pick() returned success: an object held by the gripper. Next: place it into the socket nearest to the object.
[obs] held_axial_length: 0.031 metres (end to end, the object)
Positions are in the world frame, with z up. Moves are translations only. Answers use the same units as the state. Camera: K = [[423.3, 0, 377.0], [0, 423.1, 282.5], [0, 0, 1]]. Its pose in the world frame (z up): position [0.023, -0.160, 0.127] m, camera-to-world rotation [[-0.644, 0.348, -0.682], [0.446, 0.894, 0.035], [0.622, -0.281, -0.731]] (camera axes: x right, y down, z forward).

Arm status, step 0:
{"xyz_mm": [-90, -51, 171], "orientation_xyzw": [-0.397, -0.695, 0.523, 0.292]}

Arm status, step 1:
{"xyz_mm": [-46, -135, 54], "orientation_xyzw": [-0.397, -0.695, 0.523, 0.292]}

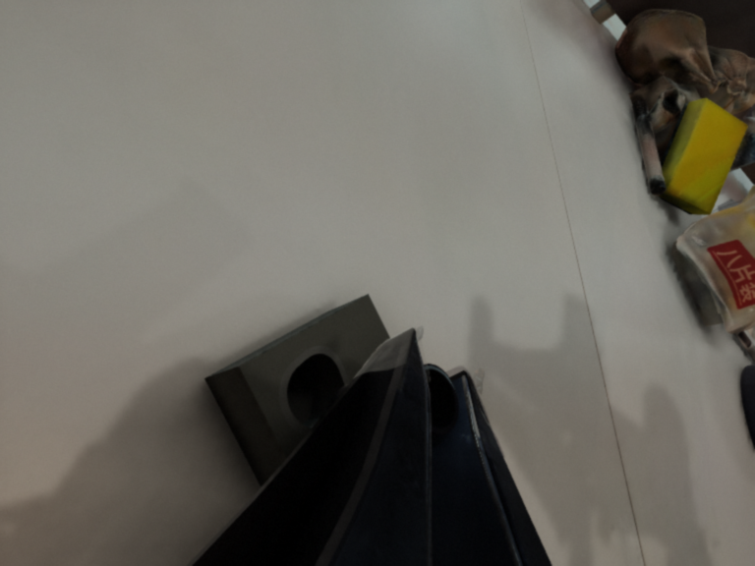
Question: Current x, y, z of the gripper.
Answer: [-46, -135, 54]
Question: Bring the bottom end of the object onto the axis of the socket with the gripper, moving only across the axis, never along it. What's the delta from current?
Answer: [0, -9, 0]
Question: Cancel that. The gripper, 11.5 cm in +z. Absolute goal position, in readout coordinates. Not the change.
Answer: [-46, -135, 169]
